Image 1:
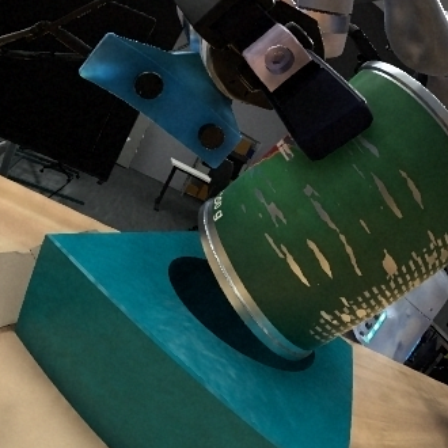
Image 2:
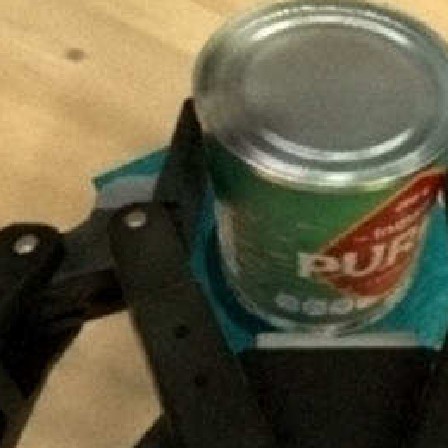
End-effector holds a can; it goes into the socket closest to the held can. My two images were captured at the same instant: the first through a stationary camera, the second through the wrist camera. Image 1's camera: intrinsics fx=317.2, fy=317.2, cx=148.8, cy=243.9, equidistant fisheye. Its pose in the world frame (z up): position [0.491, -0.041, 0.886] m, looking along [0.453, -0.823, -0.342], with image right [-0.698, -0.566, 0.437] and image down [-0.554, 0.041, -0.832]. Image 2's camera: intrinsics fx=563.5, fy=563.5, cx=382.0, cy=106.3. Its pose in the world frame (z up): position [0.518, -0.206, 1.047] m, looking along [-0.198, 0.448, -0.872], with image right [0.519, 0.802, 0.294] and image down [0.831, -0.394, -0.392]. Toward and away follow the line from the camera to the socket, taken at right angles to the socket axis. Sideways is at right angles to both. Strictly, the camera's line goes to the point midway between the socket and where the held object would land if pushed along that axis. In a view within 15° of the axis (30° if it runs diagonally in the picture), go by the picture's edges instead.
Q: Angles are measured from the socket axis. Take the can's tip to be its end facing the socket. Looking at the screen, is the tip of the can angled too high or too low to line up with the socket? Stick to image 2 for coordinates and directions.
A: Too low
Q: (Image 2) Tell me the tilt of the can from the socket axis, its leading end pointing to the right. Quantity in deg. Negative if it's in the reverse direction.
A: 9
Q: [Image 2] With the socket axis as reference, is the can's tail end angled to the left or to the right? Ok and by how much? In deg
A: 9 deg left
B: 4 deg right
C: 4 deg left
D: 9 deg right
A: A
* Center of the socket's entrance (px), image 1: [246, 306]
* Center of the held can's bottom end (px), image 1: [260, 276]
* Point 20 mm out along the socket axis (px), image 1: [274, 264]
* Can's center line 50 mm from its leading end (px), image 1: [373, 193]
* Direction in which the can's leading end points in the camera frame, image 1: [-0.63, 0.56, 0.53]
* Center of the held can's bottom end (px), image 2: [321, 237]
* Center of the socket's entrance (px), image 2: [304, 245]
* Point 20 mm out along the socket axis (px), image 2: [314, 234]
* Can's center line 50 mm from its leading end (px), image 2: [330, 142]
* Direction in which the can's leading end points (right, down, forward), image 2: [-0.12, 0.70, 0.71]
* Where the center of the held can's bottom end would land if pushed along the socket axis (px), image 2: [314, 245]
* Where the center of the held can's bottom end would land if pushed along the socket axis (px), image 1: [240, 306]
